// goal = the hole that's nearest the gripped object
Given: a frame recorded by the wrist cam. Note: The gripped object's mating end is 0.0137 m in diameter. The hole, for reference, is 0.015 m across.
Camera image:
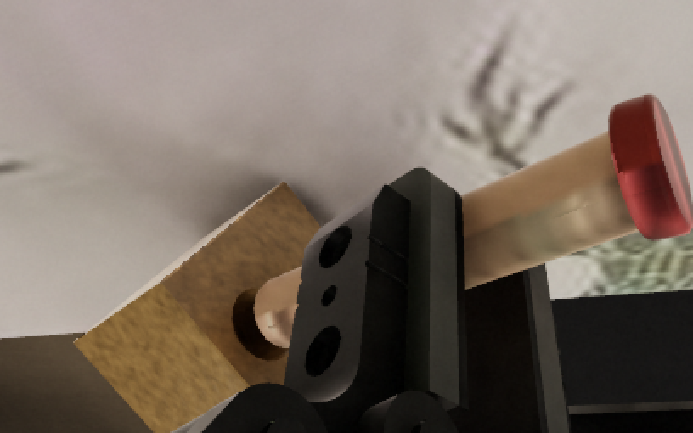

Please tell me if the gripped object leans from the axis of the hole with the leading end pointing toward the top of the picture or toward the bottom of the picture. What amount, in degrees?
Up, 5.3°

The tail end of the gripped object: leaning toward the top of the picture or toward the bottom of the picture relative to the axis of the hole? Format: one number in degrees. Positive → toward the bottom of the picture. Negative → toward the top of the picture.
5.3

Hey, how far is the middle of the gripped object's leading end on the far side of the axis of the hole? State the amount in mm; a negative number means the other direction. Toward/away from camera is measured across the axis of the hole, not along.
-0.9

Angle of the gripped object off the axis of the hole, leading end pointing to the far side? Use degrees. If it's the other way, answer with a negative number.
6.1

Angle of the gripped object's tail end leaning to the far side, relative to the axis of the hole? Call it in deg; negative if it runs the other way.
-6.1
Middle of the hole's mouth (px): [264, 323]
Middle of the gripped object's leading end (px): [282, 313]
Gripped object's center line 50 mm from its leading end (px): [479, 237]
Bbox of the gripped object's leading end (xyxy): [252, 278, 311, 348]
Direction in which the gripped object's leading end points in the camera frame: [-0.73, 0.32, 0.60]
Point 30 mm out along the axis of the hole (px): [369, 264]
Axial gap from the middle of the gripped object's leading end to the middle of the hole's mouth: 6.6 mm
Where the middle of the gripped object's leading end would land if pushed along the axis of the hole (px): [261, 325]
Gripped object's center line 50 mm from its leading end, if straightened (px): [481, 201]
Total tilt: 8.1°
